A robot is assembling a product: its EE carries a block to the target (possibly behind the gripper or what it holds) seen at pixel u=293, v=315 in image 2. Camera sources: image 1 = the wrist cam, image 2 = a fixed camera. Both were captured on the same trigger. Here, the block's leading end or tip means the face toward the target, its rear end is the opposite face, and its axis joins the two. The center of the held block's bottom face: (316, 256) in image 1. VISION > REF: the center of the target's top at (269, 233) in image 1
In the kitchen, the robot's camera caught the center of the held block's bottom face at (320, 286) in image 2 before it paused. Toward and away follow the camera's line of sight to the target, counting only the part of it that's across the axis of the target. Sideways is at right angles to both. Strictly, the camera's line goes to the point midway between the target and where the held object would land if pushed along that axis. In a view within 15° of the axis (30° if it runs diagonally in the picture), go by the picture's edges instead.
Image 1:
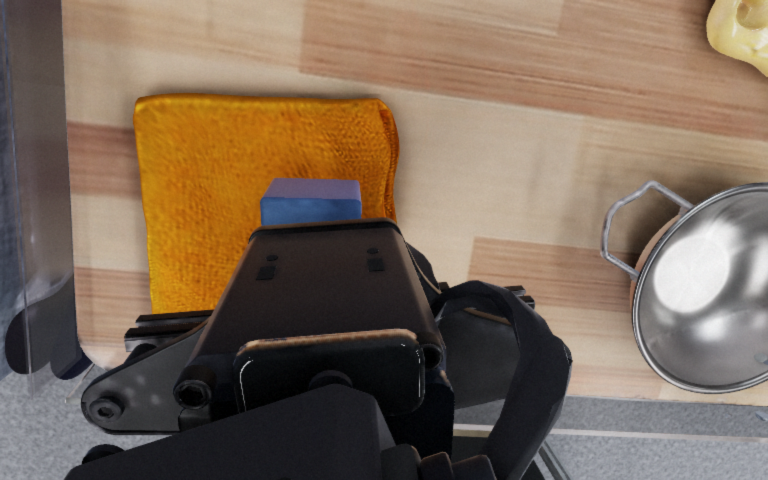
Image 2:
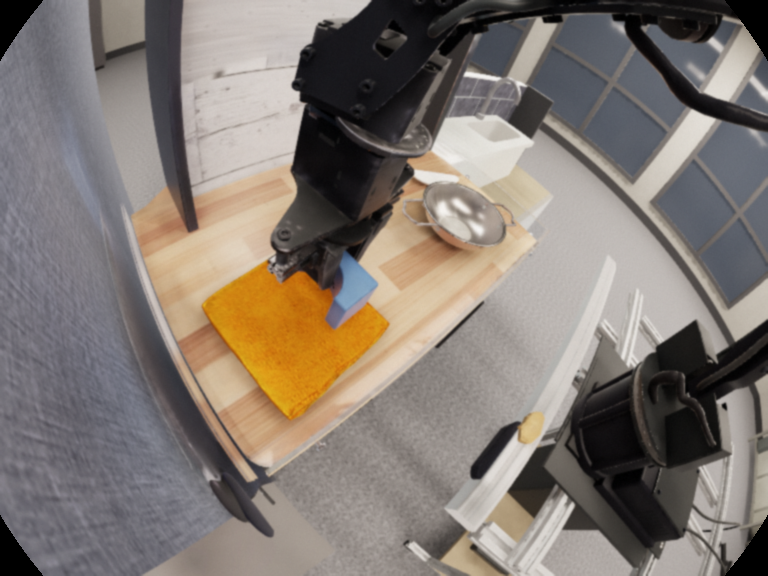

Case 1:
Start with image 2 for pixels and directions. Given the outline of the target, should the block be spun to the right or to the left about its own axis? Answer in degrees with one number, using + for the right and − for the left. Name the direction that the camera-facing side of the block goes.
2

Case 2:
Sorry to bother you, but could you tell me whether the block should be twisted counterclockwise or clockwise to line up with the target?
Counterclockwise

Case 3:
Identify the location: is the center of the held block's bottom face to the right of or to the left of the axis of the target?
Right

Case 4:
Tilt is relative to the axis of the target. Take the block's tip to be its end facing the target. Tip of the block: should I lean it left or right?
Right.

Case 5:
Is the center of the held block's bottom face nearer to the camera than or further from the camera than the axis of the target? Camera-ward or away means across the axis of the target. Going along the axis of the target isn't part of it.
Further

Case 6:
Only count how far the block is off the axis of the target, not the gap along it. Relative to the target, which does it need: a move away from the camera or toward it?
toward
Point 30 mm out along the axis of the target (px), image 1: (256, 253)
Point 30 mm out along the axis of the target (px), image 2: (294, 292)
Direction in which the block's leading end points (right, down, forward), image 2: [-0.32, 0.49, 0.81]
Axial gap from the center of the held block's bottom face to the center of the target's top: 22.6 mm
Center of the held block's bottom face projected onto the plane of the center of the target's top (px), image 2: (317, 303)
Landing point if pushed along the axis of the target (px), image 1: (319, 241)

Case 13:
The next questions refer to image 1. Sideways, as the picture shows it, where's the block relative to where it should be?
Too far right

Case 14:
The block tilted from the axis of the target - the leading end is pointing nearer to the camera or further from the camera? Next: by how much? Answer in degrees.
Nearer, 4°

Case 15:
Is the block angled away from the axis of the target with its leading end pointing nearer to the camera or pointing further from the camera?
Nearer
